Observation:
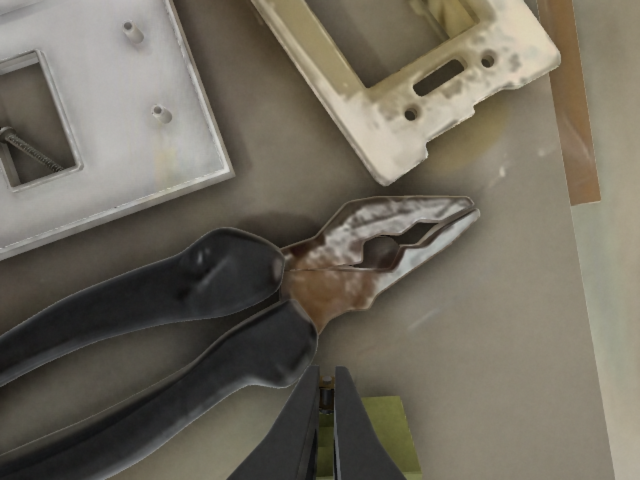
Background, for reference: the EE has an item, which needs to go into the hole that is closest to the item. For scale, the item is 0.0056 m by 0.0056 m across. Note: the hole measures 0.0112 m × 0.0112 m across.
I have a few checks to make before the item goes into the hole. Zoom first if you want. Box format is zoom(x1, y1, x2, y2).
zoom(250, 350, 380, 480)
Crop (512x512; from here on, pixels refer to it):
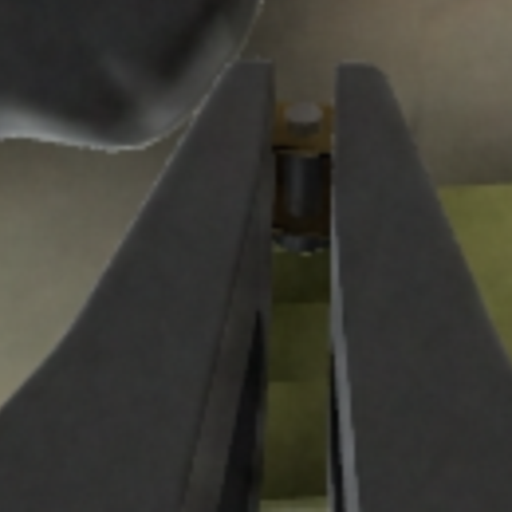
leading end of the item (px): [304, 241]
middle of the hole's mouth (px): [307, 312]
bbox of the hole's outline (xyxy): [232, 246, 389, 384]
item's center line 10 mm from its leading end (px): [303, 115]
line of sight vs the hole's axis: 38°
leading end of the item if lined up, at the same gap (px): [305, 204]
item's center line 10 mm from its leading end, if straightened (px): [303, 138]
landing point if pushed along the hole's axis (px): [306, 350]

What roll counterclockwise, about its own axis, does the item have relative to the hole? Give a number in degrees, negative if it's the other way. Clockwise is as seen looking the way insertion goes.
-10

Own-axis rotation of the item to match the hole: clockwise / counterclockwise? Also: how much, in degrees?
10° counterclockwise

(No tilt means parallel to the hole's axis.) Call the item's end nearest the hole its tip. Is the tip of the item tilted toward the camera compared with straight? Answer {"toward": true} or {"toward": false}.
{"toward": true}

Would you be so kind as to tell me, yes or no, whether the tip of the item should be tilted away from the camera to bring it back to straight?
Yes

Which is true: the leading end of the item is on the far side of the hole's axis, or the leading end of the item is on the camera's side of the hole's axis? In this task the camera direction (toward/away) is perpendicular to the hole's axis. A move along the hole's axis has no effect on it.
camera's side
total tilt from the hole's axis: 13°
